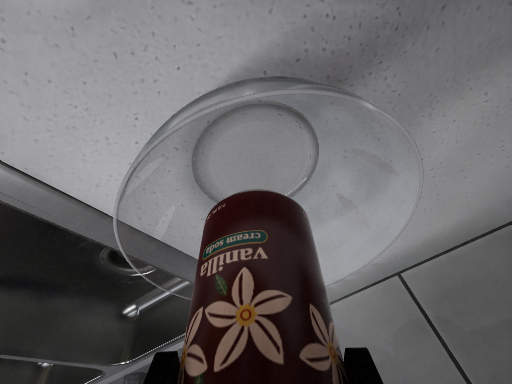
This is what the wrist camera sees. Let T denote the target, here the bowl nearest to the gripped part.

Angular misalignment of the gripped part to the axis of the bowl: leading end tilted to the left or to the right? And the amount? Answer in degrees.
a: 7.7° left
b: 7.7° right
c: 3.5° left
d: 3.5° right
b

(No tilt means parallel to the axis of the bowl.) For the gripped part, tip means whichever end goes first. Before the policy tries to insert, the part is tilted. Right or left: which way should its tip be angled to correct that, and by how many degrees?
Left, 7.7 degrees

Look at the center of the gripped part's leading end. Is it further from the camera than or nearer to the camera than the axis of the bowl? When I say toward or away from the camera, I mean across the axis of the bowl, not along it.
Nearer

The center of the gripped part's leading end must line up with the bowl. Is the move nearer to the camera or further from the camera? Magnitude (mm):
Further, 31.8 mm

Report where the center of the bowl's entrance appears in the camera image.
(276, 237)

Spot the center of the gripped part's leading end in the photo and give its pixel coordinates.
(256, 218)

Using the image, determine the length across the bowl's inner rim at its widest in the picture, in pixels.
309 px

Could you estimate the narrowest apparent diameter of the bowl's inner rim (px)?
201 px

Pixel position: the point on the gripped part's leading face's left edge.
(217, 223)

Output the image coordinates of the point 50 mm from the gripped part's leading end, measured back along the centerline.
(259, 306)

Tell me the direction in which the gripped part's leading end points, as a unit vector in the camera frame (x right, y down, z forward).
[-0.02, -0.67, 0.74]

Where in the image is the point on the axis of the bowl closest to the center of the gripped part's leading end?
(278, 245)

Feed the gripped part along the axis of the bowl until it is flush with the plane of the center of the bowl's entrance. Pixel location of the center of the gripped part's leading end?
(255, 209)
